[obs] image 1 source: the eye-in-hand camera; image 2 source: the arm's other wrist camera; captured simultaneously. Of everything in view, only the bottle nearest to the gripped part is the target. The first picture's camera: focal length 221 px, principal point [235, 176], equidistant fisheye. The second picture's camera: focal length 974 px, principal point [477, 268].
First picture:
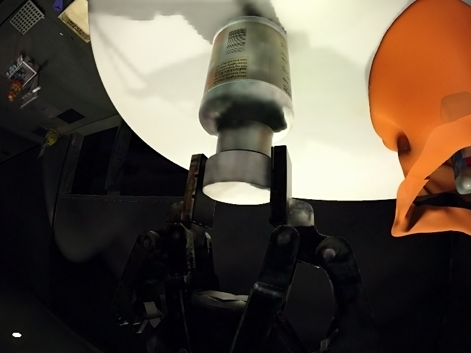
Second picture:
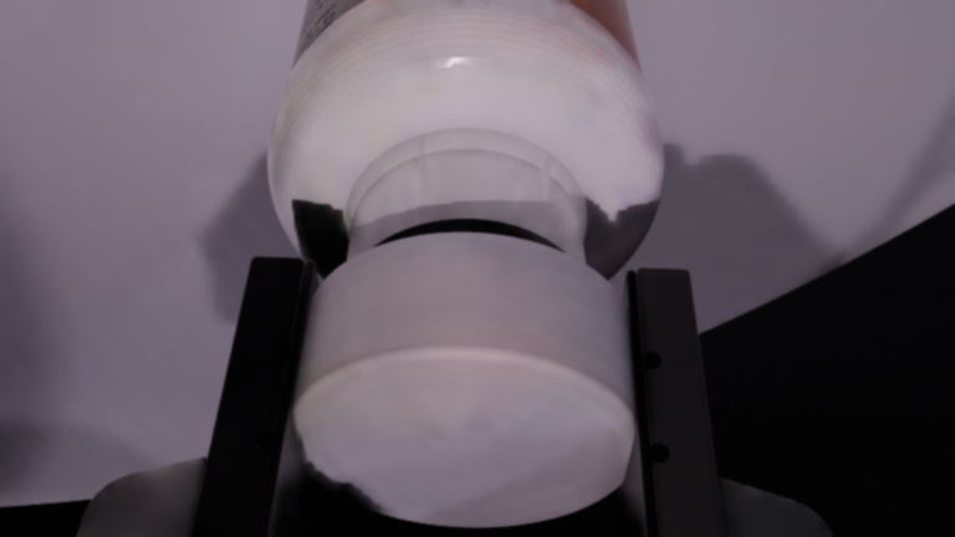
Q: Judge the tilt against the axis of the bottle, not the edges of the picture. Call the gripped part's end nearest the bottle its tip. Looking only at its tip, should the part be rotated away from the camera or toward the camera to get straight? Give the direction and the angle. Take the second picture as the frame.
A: Away from the camera, 6°
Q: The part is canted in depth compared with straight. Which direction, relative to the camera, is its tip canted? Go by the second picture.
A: Toward the camera
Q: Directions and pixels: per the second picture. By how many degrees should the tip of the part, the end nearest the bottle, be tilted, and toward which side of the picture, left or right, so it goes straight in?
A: 2° to the left
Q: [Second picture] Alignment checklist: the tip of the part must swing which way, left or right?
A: left
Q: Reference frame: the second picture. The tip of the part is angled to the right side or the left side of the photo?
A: It is angled to the right side.
